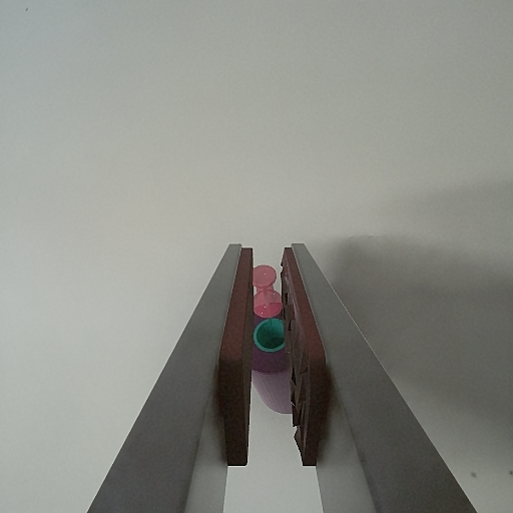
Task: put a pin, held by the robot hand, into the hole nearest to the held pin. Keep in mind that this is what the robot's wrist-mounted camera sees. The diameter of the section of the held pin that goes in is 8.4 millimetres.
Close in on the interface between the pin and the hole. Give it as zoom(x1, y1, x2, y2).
zoom(210, 260, 320, 370)
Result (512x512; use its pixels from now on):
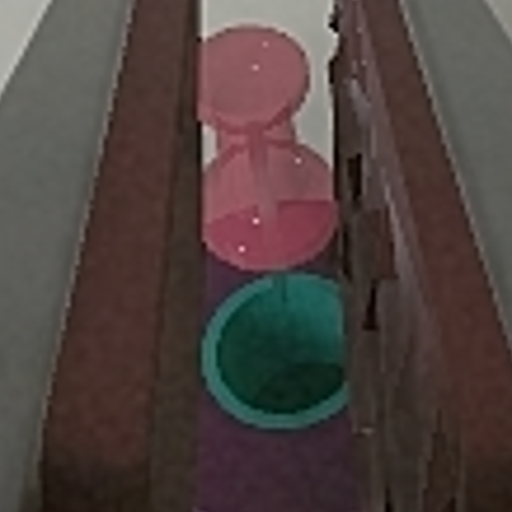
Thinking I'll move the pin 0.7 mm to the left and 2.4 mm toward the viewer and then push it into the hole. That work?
Not yet. Swing the pin's tail end 5° to the left, pivoting on its leading end. Then make that move, and push it straight in.
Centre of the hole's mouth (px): (286, 347)
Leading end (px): (284, 303)
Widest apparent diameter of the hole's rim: 145 px
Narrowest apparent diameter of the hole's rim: 127 px
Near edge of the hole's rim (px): (307, 410)
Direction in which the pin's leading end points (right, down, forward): [0.13, 0.72, 0.69]
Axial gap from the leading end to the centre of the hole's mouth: 1.2 mm
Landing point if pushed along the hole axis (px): (287, 313)
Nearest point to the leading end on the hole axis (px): (283, 337)
